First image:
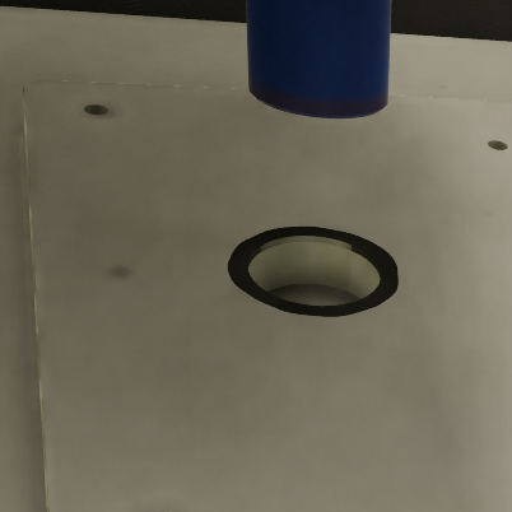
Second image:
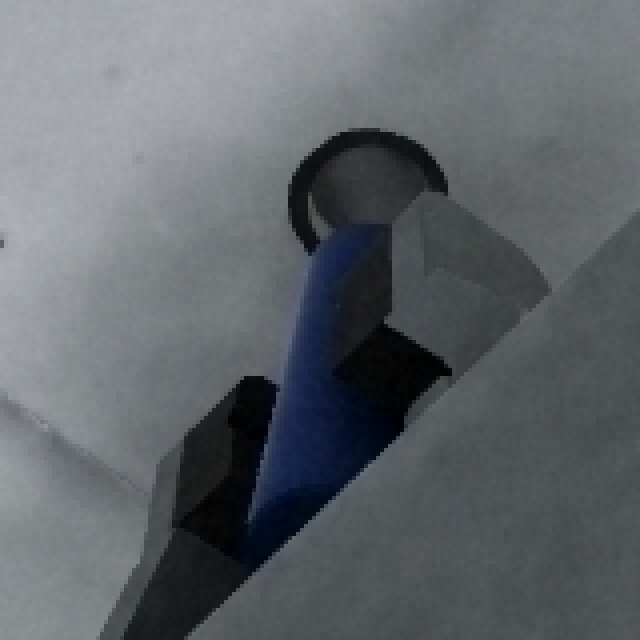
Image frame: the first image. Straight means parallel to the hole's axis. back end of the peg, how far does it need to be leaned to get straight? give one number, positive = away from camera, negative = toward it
-7.7°
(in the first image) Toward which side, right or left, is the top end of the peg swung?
left
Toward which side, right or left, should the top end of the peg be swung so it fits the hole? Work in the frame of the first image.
right
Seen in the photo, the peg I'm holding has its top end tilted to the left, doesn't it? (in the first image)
Yes
